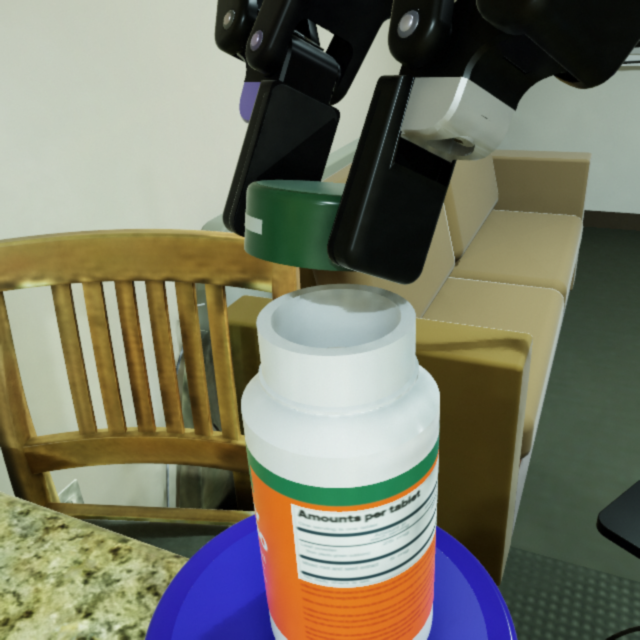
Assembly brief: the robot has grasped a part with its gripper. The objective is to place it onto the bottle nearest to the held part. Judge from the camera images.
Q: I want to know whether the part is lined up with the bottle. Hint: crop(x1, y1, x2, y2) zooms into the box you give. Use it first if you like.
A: crop(210, 140, 510, 440)
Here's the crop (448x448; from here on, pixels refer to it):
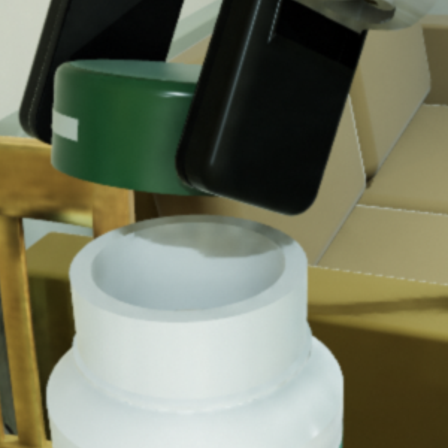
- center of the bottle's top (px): (187, 262)
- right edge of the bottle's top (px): (307, 256)
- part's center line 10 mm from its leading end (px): (178, 105)
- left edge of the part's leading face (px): (51, 159)
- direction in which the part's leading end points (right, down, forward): [-0.08, 0.96, 0.28]
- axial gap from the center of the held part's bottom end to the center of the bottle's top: 14.1 mm
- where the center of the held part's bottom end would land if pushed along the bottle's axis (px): (178, 249)
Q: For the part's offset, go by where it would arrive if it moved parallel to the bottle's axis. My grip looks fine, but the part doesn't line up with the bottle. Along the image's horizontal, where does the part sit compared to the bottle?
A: To the left of it.
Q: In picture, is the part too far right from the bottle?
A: No
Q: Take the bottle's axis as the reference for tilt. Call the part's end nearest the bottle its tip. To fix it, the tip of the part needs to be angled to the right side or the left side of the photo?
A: It needs to be angled to the right side.
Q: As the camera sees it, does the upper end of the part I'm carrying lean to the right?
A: Yes
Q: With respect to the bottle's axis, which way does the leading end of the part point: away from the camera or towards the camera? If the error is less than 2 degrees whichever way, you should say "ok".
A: towards
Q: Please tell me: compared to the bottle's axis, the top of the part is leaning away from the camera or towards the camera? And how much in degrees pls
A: 11 degrees away
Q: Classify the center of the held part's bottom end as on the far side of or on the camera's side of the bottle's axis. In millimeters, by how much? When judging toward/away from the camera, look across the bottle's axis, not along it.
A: 4.8 mm to the far side
